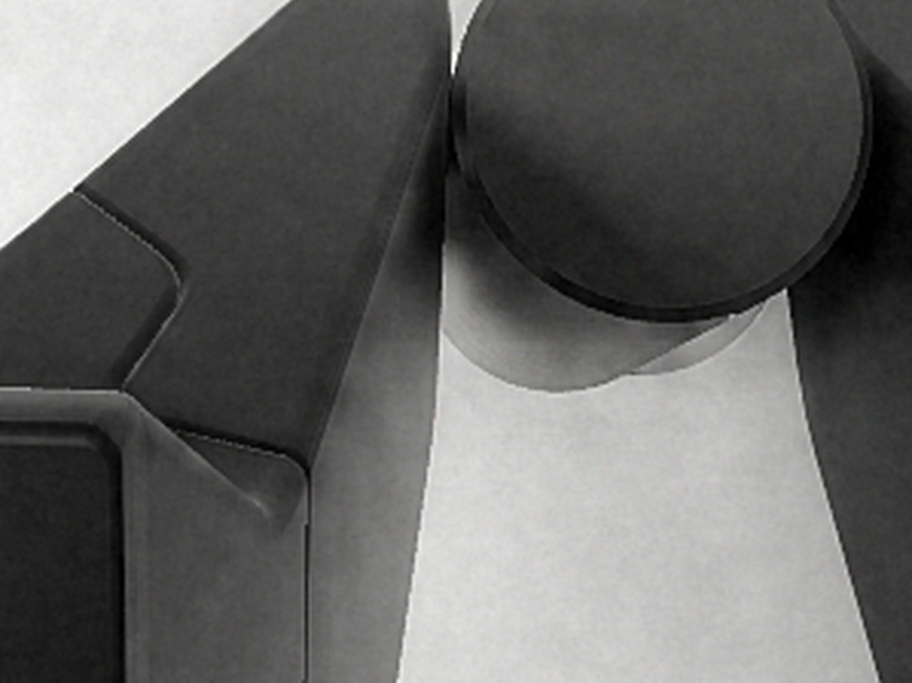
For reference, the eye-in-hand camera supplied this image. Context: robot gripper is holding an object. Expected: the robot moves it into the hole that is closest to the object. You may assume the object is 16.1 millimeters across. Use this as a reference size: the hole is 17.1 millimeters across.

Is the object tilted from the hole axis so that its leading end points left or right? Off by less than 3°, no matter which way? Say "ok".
ok
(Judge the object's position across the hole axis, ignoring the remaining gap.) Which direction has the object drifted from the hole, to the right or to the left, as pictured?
It has drifted to the left.
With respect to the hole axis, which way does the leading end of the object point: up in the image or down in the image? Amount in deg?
17.9° down
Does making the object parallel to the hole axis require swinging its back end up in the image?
No
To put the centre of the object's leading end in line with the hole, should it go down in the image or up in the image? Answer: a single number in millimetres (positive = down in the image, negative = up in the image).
0.8
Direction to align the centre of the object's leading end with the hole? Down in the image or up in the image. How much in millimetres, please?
0.8 mm down
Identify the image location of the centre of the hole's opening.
x=641, y=234
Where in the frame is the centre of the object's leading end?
x=553, y=249
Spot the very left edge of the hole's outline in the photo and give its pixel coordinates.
x=500, y=234
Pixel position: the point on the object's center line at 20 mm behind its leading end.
x=587, y=205
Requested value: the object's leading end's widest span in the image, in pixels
284
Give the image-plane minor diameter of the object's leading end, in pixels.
274
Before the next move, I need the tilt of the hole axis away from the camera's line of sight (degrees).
12.8
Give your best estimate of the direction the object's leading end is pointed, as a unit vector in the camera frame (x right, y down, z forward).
[0.00, 0.29, 0.96]
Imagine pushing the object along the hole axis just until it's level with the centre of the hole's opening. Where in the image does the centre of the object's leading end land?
x=543, y=220
